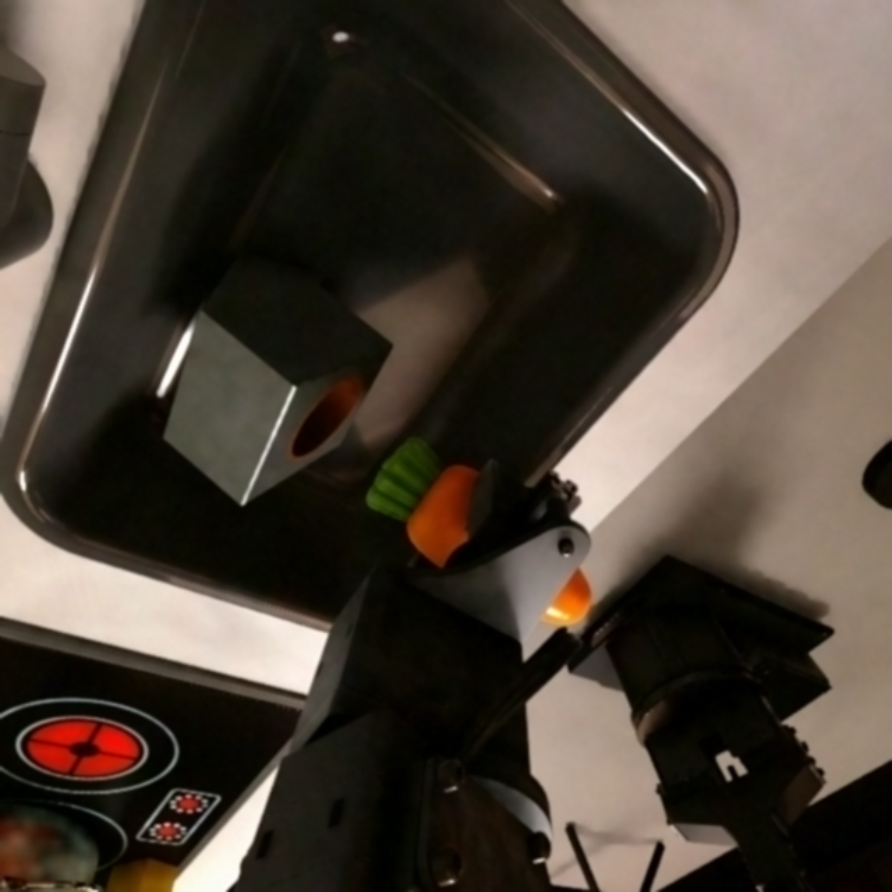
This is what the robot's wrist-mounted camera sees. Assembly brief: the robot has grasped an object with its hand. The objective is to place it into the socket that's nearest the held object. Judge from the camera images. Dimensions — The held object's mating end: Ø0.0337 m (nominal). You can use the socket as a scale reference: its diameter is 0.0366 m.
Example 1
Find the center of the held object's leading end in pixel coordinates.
(383, 463)

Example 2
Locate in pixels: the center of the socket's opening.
(327, 418)

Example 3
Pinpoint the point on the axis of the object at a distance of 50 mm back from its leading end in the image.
(492, 542)

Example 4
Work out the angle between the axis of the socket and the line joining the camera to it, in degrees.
72 degrees

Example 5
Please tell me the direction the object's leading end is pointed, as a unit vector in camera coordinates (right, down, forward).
[-0.81, -0.59, 0.05]

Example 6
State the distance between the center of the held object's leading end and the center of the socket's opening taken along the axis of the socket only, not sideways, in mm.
26.2 mm

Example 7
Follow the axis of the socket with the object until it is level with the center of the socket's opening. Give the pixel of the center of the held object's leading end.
(331, 420)

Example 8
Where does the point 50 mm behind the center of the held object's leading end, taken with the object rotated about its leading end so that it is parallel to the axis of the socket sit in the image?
(488, 549)

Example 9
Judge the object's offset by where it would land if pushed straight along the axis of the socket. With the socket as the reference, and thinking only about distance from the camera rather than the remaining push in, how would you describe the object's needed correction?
Closer to the camera

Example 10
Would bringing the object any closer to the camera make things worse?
No

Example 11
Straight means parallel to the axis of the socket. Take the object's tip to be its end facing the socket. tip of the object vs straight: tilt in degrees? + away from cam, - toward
-4°

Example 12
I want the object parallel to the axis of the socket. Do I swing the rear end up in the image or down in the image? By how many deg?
down, 3 degrees
